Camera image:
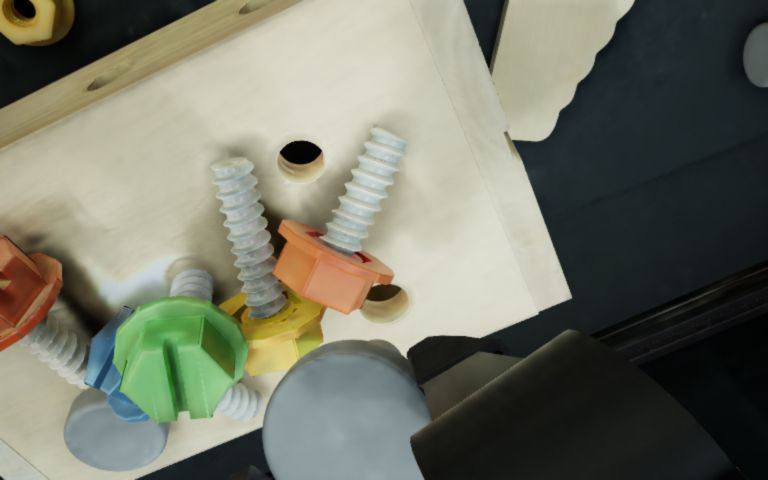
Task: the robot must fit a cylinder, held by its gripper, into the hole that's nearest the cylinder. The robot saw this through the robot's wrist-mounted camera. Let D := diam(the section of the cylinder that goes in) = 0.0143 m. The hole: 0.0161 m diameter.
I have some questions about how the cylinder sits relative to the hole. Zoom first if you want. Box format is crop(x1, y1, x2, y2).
crop(150, 10, 620, 480)
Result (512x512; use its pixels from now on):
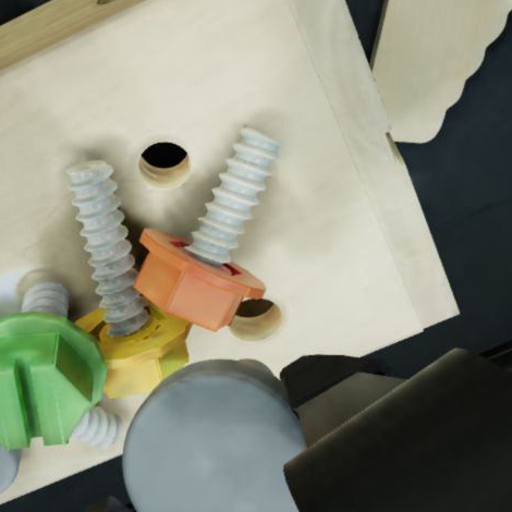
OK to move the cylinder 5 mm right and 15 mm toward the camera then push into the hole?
Not yet. That move goes the wrong way. Swing the cylinder's tail end 7.2 deg right and 31.3 deg away from the camera, pivoting on its leading end. Move the cylinder 5 mm right and 15 mm away from the camera. Then guide it straight in.
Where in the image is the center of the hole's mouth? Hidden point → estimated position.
x=254, y=320
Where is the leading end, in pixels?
x=247, y=387
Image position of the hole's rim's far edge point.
x=258, y=341
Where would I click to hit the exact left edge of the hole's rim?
x=227, y=325
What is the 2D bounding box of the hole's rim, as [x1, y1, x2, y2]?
[227, 298, 282, 341]
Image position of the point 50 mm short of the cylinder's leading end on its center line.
x=219, y=457
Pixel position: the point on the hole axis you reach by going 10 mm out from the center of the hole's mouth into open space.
x=259, y=342
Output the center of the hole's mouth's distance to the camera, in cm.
22.7 cm
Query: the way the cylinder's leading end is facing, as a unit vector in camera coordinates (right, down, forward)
[0.09, -0.07, 0.99]
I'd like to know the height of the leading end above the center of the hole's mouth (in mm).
42 mm
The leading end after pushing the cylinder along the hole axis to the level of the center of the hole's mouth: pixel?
x=230, y=283
